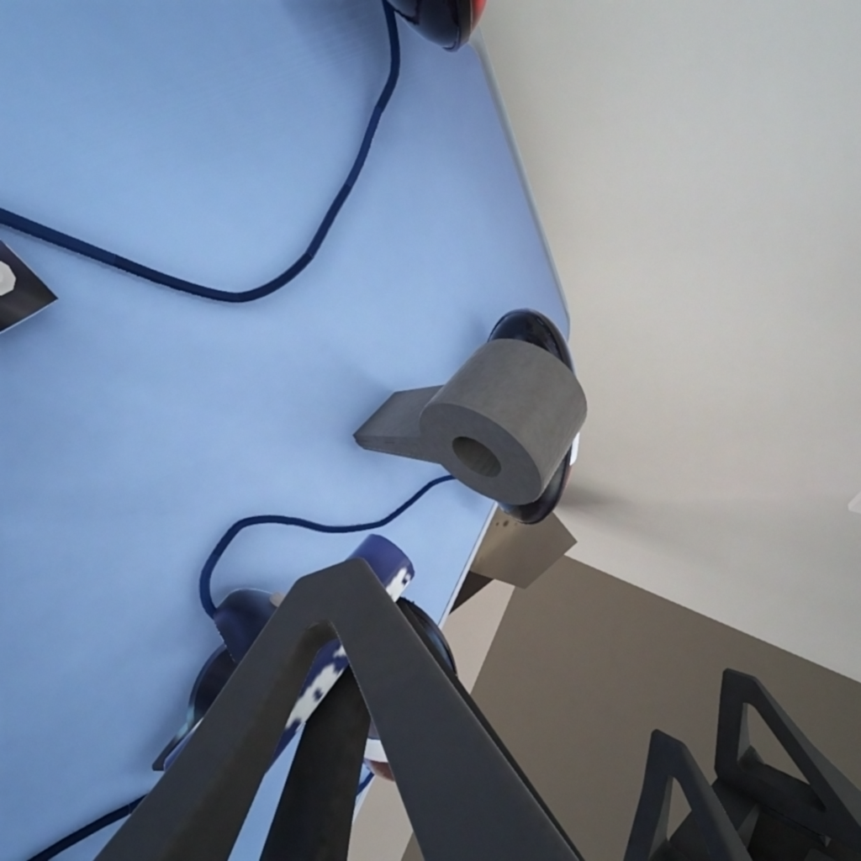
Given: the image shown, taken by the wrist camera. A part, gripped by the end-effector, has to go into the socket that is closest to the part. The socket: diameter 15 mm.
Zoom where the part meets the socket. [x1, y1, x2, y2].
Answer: [310, 350, 540, 580]
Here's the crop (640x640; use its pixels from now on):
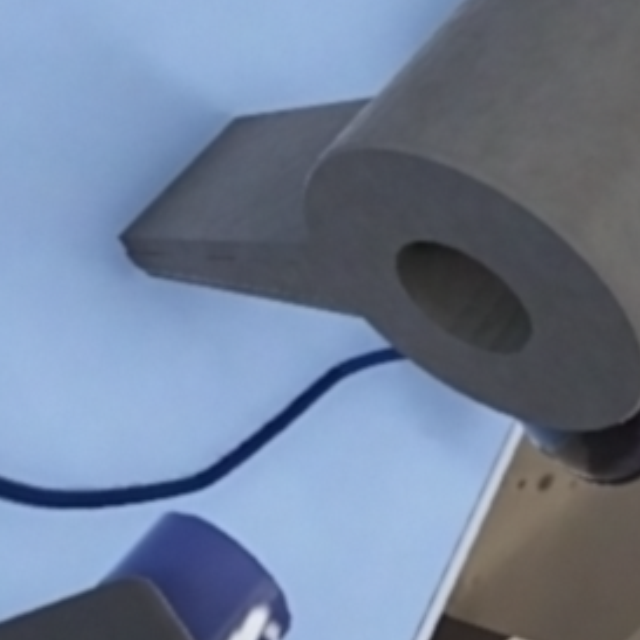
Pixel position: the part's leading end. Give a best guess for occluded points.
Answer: (234, 558)
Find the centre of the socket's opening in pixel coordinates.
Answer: (461, 298)
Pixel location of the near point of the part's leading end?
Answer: (252, 533)
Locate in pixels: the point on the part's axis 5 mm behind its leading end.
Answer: (194, 606)
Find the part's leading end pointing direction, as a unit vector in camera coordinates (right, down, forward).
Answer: [0.57, -0.59, 0.57]
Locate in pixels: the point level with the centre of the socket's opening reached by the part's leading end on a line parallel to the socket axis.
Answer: (444, 283)
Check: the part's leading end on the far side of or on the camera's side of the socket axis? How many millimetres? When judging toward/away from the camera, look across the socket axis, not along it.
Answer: camera's side, 0.2 mm
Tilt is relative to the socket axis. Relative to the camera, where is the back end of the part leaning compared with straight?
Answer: Toward the camera
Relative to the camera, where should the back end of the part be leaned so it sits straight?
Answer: Away from the camera
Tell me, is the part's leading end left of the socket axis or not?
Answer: yes
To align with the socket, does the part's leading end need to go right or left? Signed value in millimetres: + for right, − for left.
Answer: +2.2
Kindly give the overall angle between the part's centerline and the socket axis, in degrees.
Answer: 8°
